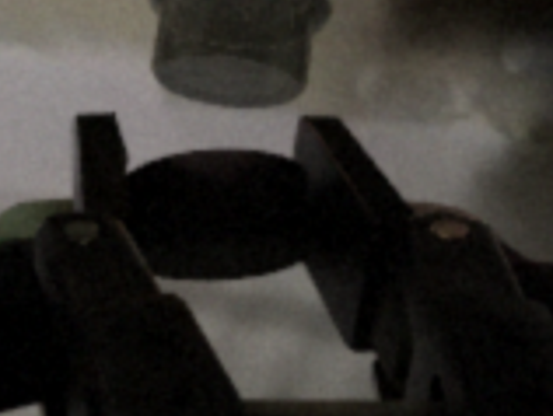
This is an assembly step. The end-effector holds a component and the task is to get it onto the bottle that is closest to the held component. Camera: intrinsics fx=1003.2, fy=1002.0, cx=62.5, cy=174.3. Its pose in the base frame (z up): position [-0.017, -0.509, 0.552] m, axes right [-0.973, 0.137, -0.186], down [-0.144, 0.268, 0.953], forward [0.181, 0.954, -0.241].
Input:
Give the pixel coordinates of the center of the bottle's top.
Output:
x=225, y=84

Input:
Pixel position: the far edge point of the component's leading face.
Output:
x=209, y=213

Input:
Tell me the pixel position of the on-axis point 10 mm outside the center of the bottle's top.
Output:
x=216, y=143

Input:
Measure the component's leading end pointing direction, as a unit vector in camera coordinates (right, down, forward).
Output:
[-0.01, -0.93, 0.36]

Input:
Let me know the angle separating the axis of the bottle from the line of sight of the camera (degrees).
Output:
69 degrees

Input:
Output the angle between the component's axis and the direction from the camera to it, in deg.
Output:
70 degrees

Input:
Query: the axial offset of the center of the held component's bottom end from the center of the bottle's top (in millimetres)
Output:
14 mm

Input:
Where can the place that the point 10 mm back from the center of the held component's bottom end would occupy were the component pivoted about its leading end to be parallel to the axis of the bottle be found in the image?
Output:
x=203, y=243

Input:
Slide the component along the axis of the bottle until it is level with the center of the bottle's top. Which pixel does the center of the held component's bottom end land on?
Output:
x=225, y=100

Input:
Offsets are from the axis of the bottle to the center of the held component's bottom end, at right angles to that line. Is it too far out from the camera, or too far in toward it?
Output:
Too far out from the camera, 7 mm.

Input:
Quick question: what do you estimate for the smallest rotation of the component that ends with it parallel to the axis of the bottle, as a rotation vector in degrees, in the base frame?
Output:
[-5, 12, 0]

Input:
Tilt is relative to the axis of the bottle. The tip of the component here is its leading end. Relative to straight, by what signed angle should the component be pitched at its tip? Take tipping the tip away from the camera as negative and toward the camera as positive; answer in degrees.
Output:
+6°

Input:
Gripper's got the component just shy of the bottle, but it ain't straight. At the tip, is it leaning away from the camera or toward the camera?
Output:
Away

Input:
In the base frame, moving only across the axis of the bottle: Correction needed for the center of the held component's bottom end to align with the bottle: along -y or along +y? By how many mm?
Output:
-y, 7 mm

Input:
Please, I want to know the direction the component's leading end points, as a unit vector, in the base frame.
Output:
[0.21, 0.09, -0.97]

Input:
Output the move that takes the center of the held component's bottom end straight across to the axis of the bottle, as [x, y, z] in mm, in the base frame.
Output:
[0.1, -7.4, 0.0]

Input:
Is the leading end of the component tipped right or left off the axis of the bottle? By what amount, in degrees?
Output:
Left, 12 degrees

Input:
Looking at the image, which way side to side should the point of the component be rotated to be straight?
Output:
Right
